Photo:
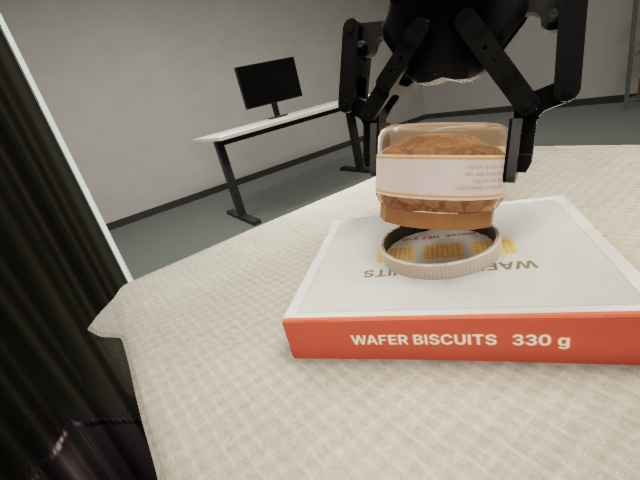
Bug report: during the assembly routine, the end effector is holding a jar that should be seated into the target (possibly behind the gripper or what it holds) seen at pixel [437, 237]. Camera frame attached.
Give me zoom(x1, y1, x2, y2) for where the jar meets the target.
zoom(320, 90, 530, 300)
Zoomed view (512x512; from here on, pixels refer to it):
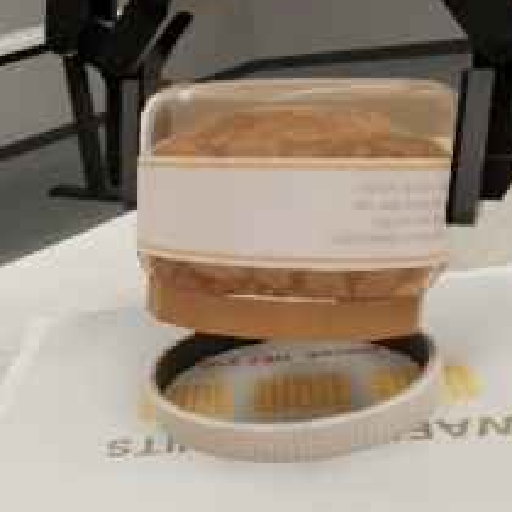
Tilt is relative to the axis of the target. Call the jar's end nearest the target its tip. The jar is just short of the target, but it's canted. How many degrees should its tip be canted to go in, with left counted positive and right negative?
-10°
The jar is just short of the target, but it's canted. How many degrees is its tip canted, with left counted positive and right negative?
+10°
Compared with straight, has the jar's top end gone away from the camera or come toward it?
Away
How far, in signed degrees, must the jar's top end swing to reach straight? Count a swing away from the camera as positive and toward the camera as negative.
-12°
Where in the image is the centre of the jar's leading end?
[278, 315]
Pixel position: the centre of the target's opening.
[285, 359]
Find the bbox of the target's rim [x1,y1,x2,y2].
[154, 308, 429, 423]
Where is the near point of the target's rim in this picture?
[292, 423]
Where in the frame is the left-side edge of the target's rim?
[153, 372]
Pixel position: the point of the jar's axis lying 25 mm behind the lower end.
[285, 228]
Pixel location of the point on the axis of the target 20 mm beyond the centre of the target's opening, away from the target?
[278, 297]
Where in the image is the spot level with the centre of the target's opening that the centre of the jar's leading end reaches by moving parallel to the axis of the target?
[283, 358]
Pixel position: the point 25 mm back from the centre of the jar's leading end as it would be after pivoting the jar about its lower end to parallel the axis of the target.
[269, 233]
